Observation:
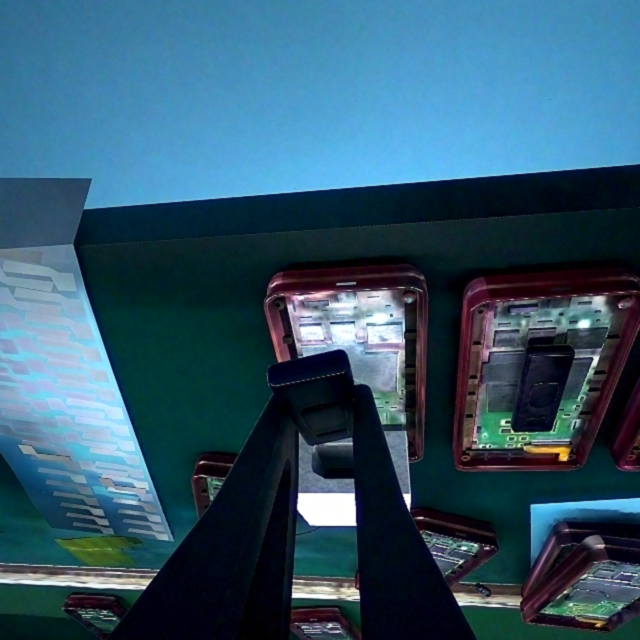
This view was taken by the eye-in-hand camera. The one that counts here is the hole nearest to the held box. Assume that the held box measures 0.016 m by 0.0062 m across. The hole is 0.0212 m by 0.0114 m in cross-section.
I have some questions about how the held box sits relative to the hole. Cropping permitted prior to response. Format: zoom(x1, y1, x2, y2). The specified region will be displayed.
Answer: zoom(190, 260, 450, 520)
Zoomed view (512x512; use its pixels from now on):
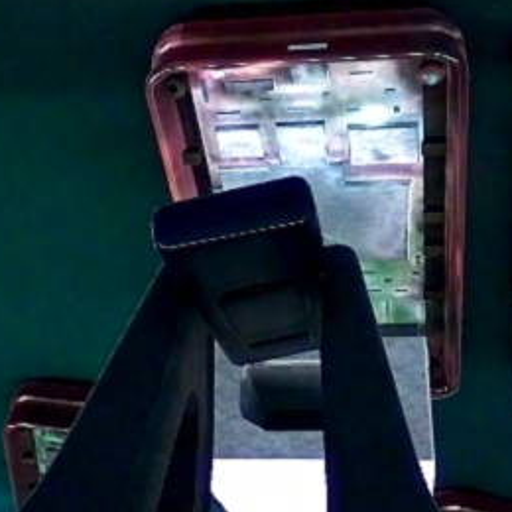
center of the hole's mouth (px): (304, 394)
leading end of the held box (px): (283, 339)
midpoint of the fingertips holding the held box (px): (266, 271)
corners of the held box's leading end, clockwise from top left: (224, 333), (335, 309), (344, 346), (231, 371)
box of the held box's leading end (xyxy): [224, 309, 344, 371]
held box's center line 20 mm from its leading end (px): (265, 295)
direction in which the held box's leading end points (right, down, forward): [0.14, 0.48, 0.86]
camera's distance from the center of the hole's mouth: 15.0 cm
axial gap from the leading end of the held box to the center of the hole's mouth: 23.5 mm
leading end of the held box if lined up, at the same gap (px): (286, 341)
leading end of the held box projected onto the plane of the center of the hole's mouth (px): (301, 393)
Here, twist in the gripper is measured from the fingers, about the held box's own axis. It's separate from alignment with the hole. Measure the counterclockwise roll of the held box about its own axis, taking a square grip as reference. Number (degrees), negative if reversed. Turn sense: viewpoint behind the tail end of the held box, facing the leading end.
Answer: 11
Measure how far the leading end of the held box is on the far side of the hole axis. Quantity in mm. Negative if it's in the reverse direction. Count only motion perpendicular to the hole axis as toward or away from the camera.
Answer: 0.4
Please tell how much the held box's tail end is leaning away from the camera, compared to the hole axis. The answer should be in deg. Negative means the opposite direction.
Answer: -5
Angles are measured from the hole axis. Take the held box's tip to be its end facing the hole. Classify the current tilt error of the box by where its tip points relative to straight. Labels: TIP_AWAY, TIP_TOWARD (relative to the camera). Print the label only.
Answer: TIP_AWAY
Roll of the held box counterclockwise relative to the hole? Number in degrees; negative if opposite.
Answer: 11
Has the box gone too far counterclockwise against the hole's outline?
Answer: Yes
